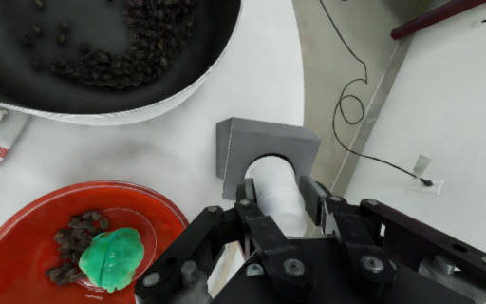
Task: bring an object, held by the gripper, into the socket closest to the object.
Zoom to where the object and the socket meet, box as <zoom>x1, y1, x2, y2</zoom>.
<zoom>170, 130, 330, 290</zoom>
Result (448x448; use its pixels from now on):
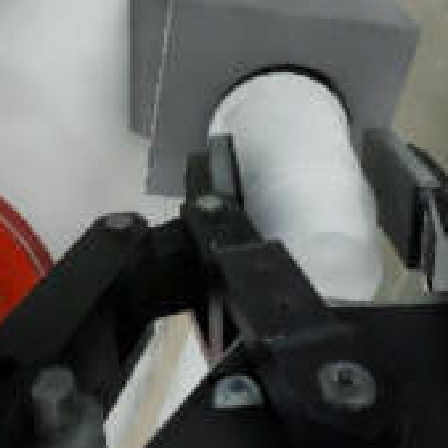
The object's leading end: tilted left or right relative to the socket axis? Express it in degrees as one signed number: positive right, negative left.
-1
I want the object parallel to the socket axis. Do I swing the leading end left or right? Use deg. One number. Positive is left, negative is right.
-1
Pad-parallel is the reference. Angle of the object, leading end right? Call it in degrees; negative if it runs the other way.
0
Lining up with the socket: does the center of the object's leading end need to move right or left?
Right
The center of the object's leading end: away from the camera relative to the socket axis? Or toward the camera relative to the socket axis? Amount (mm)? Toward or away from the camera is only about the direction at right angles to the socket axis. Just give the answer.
Away, 1.2 mm
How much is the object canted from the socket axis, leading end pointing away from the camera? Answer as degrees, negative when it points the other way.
4
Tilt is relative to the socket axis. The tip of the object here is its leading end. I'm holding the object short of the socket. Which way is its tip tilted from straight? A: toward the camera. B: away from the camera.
B
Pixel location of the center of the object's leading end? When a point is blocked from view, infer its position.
[277, 137]
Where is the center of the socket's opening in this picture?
[281, 128]
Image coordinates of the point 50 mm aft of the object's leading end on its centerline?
[307, 227]
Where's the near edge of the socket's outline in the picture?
[264, 67]
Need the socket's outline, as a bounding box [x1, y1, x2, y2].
[211, 64, 351, 186]
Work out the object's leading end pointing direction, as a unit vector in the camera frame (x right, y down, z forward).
[-0.04, -0.36, 0.93]
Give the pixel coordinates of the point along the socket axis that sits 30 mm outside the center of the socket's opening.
[297, 180]
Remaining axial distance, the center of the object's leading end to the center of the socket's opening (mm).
2.6 mm
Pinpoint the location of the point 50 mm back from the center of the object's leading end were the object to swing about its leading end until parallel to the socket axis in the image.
[306, 238]
